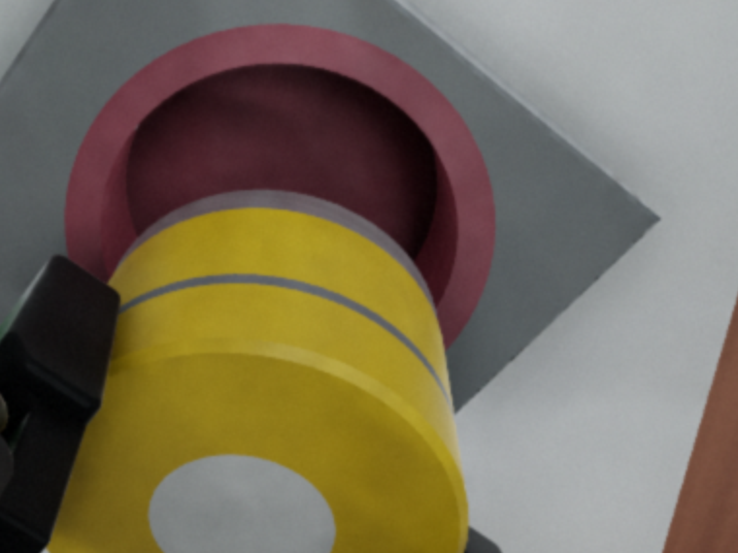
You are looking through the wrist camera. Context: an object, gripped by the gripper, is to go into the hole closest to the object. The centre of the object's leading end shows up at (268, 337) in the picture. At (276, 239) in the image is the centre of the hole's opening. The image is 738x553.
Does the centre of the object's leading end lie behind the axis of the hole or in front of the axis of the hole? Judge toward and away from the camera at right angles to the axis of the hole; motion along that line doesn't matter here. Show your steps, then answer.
Leading end at (268, 337), hole at (276, 239)
Gap along the axis ≈ 7.6 mm
Pushed straight in, it lands at (270, 306)
Its miss has a component of 66.8 px away from the viewer
Scale that way ≈ 7.59 px/mm
Offset = 66.8 / 7.59 = 8.8 mm
Final answer: Behind
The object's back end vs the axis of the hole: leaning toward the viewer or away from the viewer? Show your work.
If it were straight, the object would be seen about 30° from end-on
It's seen about 36° from end-on
Its back end leans 36 - 30 = 6° away from the viewer, so its leading end points toward the viewer
Final answer: Away
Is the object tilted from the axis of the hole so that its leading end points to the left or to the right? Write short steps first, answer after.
Leading end at (268, 337)
20 mm back along its center line: (249, 466)
If it were straight, that would be at (260, 447)
The difference has a component of 9.7 px to the left
At about 10.91 px/mm, that's 9.7 / 10.91 = 0.9 mm
Its back end leans asin(0.9 / 20) = 3° that way, so its leading end points to the right
Final answer: Right
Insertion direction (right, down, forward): [0.06, -0.35, 0.93]
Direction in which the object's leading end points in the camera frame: [0.11, -0.45, 0.88]
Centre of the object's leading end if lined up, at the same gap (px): (274, 267)
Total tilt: 7°
